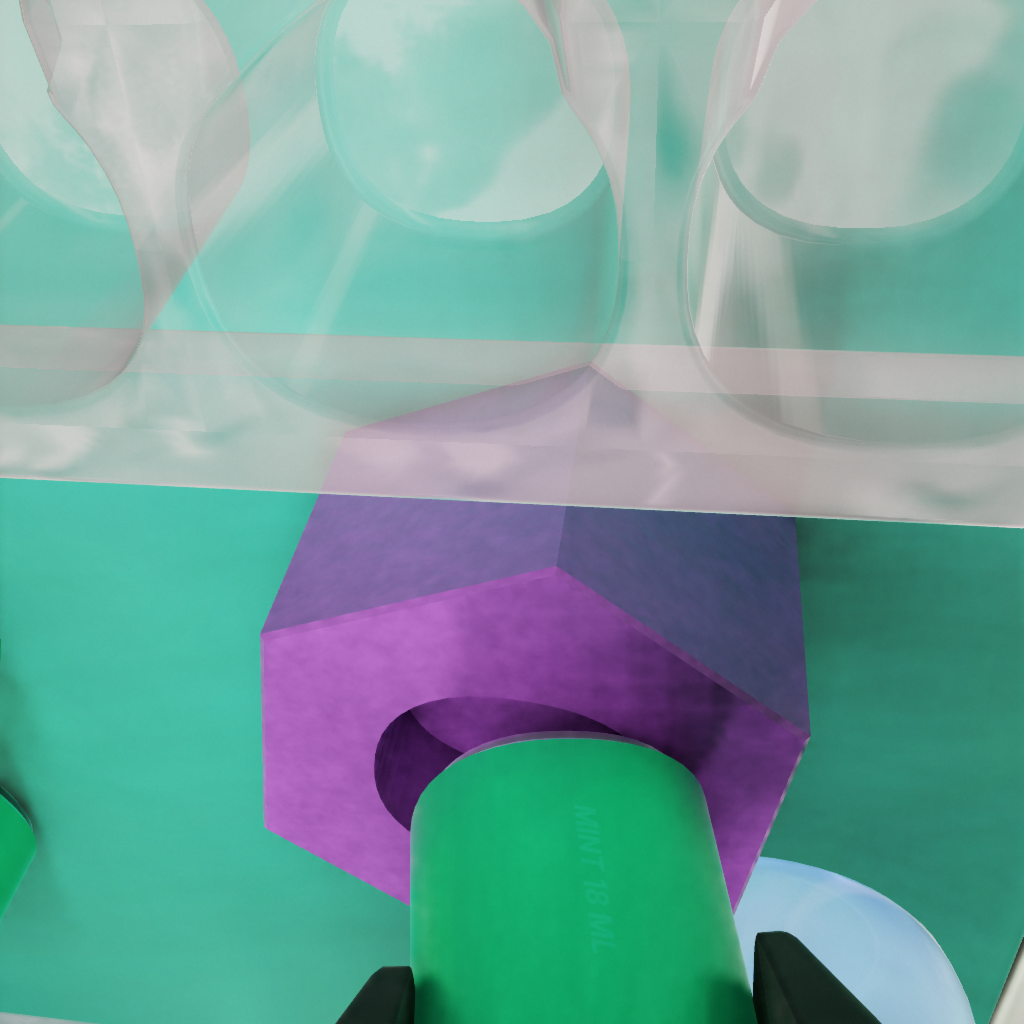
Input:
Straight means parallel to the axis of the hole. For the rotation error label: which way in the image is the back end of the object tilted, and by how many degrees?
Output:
Right, 11°

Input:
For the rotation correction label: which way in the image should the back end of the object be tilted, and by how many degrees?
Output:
Left, 11°

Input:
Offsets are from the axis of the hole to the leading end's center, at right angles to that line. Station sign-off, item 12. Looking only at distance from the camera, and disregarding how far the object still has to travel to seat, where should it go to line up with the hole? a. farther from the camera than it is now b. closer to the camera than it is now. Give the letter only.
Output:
a

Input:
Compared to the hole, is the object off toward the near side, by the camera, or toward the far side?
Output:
Toward the near side, 4.4 mm.

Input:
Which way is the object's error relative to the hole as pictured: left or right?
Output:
Right

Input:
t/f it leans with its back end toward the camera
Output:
true

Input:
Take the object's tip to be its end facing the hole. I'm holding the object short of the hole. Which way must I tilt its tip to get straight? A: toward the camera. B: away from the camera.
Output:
A

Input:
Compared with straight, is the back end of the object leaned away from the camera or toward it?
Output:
Toward the camera
